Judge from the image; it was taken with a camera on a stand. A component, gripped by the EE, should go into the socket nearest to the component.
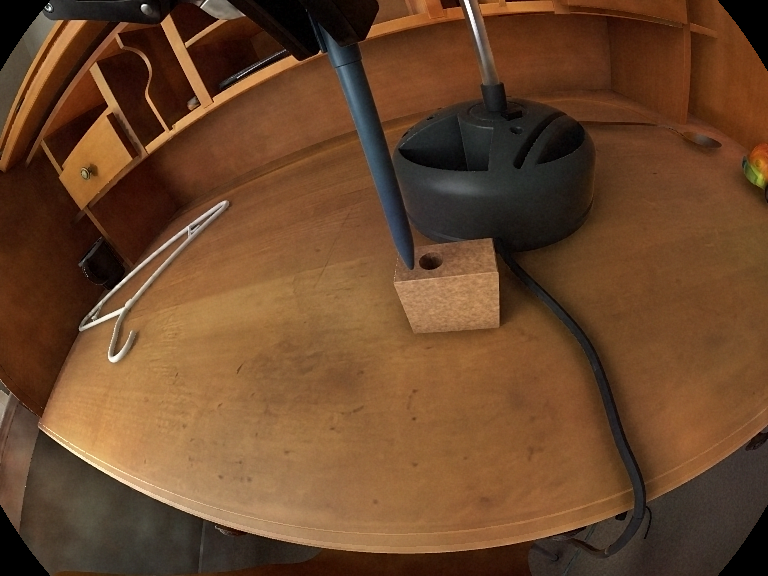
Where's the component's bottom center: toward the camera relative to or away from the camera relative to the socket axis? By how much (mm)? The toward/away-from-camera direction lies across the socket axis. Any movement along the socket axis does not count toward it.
Toward, 4.7 mm
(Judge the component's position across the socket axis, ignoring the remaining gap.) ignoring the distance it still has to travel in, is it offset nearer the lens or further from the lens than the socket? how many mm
nearer the lens, 4.7 mm
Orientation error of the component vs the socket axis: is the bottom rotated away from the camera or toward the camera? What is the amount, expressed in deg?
0°
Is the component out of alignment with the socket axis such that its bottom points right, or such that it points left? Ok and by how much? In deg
Left, 2°
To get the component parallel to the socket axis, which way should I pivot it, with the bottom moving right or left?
Right
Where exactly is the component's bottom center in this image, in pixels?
(411, 268)
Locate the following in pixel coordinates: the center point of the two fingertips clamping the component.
(340, 32)
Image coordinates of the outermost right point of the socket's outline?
(443, 257)
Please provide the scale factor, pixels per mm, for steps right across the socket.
2.1
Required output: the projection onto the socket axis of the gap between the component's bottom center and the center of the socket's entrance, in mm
2.9 mm
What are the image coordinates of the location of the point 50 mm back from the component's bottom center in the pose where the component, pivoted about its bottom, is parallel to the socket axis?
(378, 174)
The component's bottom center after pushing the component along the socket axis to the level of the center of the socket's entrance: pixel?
(413, 273)
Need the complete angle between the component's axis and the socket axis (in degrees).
2°
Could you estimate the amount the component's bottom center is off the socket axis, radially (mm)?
11.0 mm
